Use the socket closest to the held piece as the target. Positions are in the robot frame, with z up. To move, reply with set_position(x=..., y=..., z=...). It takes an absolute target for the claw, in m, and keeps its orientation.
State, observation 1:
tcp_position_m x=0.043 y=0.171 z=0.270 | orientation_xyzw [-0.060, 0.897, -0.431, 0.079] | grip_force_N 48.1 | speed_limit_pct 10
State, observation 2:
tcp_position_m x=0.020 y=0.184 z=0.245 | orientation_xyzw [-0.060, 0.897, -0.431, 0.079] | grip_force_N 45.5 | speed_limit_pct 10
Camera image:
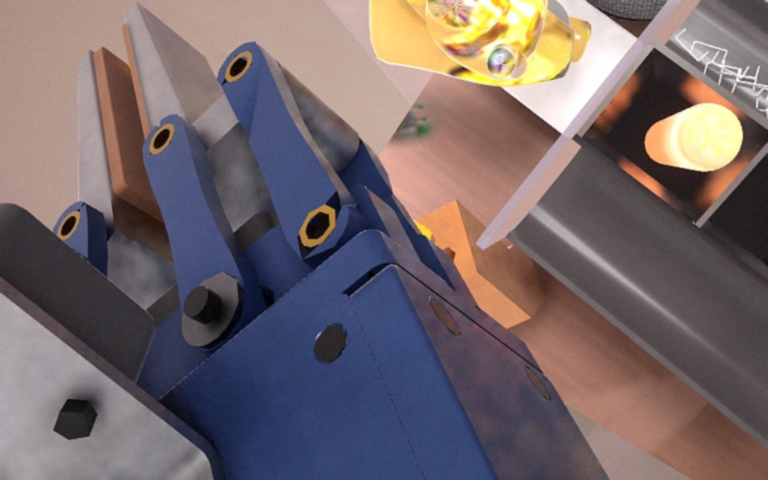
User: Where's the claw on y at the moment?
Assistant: 0.184
